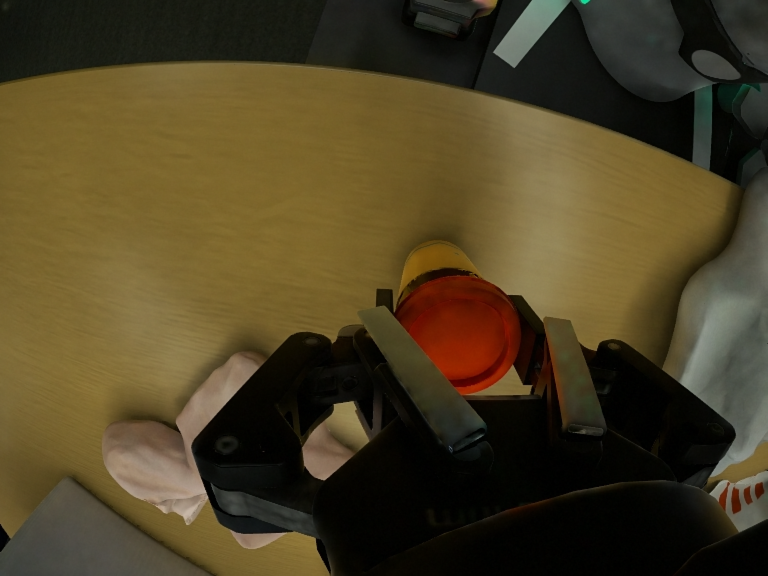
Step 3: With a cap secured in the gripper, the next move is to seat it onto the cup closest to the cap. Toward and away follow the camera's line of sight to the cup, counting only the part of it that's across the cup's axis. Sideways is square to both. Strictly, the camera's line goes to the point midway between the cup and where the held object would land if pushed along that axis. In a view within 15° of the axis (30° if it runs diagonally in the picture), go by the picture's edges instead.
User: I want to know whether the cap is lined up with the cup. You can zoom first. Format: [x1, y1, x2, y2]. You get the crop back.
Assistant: [360, 230, 580, 450]
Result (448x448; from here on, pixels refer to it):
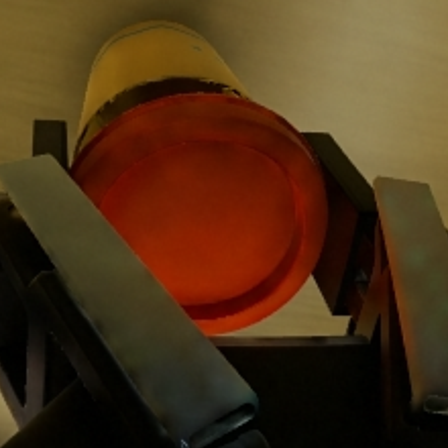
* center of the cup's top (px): (179, 174)
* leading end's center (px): (193, 216)
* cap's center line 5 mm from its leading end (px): (198, 230)
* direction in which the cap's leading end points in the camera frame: [-0.03, -0.42, 0.91]
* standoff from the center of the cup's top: 19.1 mm
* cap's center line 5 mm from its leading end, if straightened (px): (198, 228)
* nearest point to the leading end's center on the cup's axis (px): (194, 214)
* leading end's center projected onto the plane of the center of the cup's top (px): (179, 175)
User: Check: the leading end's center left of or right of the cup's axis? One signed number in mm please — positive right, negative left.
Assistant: -0.2
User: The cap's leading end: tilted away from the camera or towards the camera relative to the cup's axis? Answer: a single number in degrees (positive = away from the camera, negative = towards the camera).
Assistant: -5
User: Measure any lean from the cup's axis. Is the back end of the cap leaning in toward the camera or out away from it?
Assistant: away
